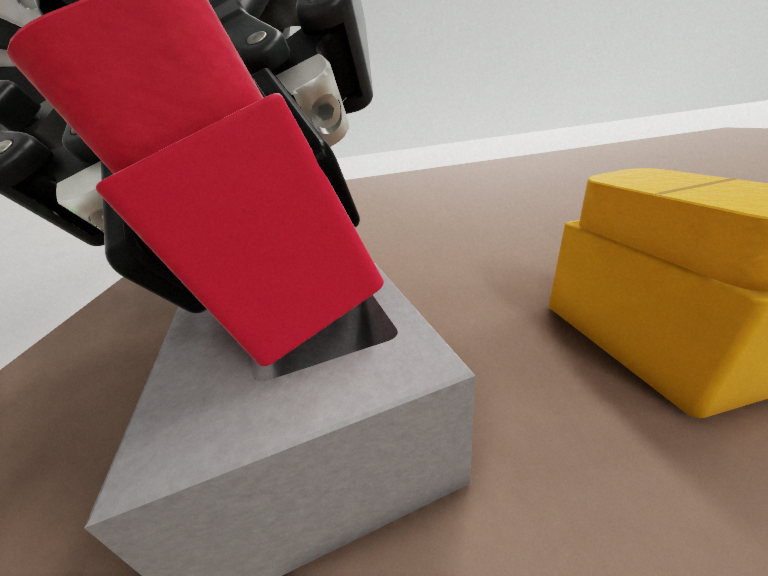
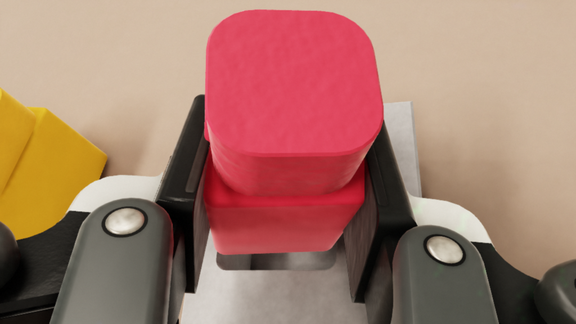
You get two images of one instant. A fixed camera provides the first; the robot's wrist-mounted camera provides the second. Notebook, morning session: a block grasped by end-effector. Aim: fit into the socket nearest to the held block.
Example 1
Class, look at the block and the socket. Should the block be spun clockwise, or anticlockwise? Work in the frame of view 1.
clockwise
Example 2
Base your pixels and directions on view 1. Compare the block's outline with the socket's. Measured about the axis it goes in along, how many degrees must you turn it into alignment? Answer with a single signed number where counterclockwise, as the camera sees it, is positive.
-6 degrees
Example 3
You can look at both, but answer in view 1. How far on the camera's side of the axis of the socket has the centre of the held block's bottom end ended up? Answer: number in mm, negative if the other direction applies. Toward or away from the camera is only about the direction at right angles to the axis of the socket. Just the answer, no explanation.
1.5
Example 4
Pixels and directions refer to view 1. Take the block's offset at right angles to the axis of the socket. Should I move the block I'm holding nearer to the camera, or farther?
I should move it farther.
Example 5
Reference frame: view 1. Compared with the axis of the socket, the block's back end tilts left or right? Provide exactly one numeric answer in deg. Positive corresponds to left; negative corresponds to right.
18
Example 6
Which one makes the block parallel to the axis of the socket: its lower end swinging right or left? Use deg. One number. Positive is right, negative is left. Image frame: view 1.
-18
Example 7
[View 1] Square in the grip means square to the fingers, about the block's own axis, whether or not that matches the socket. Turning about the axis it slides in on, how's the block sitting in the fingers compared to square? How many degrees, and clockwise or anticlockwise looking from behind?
7 degrees anticlockwise
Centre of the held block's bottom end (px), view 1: (311, 299)
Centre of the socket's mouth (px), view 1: (318, 319)
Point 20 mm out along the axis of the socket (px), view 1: (300, 248)
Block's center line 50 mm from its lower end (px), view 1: (148, 71)
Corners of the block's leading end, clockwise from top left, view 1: (252, 310), (344, 251), (389, 284), (261, 373)
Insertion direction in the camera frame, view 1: [0.11, 0.86, 0.49]
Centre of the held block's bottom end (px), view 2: (272, 195)
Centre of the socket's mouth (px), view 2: (277, 211)
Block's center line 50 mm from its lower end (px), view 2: (291, 95)
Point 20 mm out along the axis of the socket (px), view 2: (257, 181)
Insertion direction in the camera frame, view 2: [0.22, 0.45, 0.86]
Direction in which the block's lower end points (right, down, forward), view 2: [-0.09, 0.40, 0.91]
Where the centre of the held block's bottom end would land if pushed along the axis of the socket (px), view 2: (279, 205)
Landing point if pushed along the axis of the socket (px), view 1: (317, 323)
